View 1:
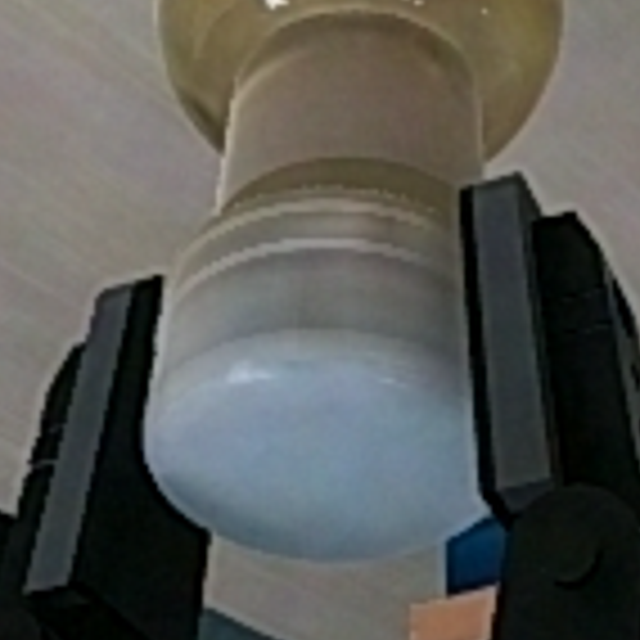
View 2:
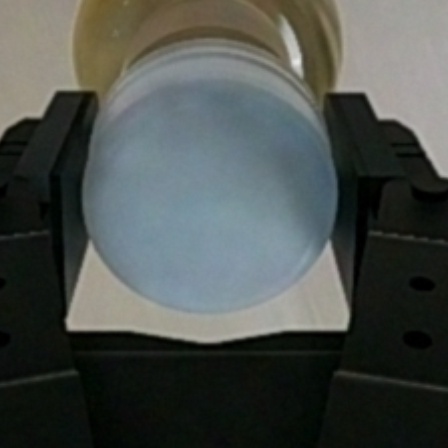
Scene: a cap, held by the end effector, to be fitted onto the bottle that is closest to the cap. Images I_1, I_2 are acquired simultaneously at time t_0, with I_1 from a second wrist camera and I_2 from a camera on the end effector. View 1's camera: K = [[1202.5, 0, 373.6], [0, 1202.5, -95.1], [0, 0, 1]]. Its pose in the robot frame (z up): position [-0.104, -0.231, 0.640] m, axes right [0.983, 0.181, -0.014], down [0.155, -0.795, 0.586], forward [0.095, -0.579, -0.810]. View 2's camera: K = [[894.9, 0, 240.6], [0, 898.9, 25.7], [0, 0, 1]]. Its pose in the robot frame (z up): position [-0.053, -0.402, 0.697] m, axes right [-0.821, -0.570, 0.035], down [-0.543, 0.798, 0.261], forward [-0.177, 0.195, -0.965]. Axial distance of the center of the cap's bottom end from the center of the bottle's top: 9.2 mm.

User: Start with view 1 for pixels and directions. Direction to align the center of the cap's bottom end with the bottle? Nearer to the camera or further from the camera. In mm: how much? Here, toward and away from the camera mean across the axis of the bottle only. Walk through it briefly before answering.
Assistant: View 1: leading end at [337, 305], bottle at [350, 252]
View 2: leading end at [210, 151], bottle at [208, 119]
Let g be the gap along the axis, d the offset away from view 1's camera, and s the offset to the right in view 1
s ≈ -1.3 mm
In view 1 it looks 6.1 mm out along the axis: 0.79 g + 0.61 d = 6.1
In view 2 it looks 5.5 mm out along the axis: 0.36 g - 0.84 d - 0.41 s = 5.5
Solving: g = 9.2 mm, d = -2.0 mm
Answer: further, 2.0 mm
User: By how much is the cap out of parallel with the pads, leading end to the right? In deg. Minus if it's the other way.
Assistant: 1
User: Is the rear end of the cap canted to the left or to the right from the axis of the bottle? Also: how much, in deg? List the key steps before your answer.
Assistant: Leading end at [337, 305]
20 mm back along its center line: [327, 466]
If it were straight, that would be at [330, 468]
The difference has a component of 2.5 px to the left
At about 9.54 px/mm, that's 2.5 / 9.54 = 0.3 mm
Its rear end leans asin(0.3 / 20) = 1° that way, so its leading end points to the right
Answer: left, 1°
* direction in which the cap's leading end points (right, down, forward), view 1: [0.03, -0.57, 0.82]
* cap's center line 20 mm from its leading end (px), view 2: [210, 206]
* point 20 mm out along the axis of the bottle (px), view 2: [208, 164]
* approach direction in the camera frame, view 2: [-0.04, -0.26, 0.96]
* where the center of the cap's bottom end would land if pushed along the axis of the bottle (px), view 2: [210, 131]
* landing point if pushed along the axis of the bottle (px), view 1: [340, 242]
